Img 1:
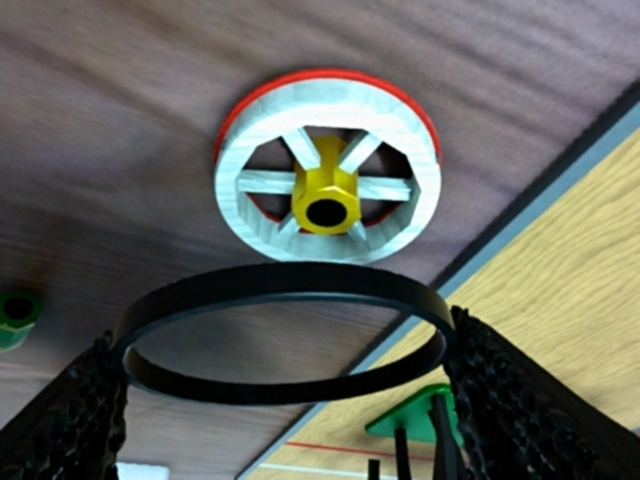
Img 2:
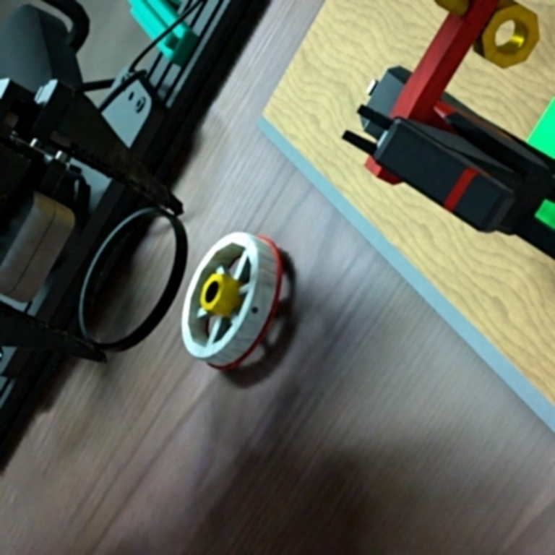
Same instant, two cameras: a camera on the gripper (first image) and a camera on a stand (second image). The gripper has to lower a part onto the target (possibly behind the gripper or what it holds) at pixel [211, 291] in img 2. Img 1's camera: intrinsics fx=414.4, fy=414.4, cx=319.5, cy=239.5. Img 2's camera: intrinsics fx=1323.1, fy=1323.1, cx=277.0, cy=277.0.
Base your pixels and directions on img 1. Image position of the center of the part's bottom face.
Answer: (289, 342)
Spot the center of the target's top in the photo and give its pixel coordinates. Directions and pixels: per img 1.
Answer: (326, 213)
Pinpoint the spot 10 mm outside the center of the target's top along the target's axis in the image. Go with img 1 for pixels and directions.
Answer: (326, 239)
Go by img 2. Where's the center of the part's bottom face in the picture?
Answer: (137, 281)
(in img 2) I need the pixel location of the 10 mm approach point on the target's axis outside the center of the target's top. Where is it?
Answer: (194, 285)
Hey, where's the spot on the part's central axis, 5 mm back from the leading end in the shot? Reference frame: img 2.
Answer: (129, 277)
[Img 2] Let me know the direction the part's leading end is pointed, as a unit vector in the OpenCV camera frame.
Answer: [0.70, 0.39, 0.60]
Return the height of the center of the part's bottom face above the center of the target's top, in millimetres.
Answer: 40 mm
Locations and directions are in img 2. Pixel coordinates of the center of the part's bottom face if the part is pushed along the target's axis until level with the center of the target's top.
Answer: (206, 308)
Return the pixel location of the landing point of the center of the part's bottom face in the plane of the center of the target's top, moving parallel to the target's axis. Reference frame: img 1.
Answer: (297, 215)
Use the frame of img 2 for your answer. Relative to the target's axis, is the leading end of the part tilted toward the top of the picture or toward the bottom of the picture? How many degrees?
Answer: down, 5.3°
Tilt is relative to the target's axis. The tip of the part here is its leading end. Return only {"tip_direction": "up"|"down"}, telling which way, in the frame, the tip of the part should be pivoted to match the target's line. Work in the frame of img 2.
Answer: {"tip_direction": "up"}
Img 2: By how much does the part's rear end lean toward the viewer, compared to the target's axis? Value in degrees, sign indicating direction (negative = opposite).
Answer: 6.4
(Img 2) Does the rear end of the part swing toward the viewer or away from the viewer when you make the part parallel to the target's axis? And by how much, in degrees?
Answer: away, 6.4°
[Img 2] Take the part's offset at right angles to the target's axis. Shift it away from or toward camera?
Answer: Away
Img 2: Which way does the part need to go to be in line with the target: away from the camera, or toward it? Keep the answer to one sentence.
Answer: It needs to go away from the camera.
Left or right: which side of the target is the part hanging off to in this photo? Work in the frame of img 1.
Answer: left
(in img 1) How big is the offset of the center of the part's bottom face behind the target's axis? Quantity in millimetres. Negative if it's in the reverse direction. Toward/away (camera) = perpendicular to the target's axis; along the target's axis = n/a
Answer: 2
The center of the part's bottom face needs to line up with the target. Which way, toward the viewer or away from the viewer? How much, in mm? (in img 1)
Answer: toward, 2 mm
